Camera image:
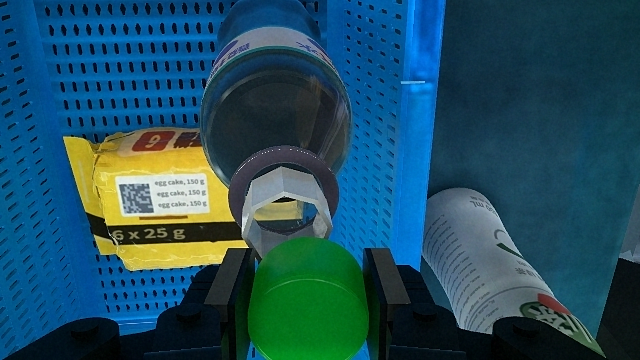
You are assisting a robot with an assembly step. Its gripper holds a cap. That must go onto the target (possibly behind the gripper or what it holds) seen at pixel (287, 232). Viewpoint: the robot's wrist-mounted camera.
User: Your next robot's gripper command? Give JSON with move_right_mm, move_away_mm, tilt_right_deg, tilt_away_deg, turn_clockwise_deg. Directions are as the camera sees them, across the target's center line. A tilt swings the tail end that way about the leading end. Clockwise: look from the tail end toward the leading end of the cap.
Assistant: {"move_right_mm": -4.2, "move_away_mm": -14.1, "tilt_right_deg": 5, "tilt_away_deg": 5, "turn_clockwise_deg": 0}
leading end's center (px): (309, 286)
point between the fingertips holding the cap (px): (308, 290)
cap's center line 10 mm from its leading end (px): (308, 306)
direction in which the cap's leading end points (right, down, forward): [-0.01, -0.36, 0.93]
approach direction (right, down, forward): [-0.10, -0.44, 0.89]
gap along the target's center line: 6.8 mm
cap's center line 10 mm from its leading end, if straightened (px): (312, 309)
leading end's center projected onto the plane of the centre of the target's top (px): (307, 271)
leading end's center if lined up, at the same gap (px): (288, 245)
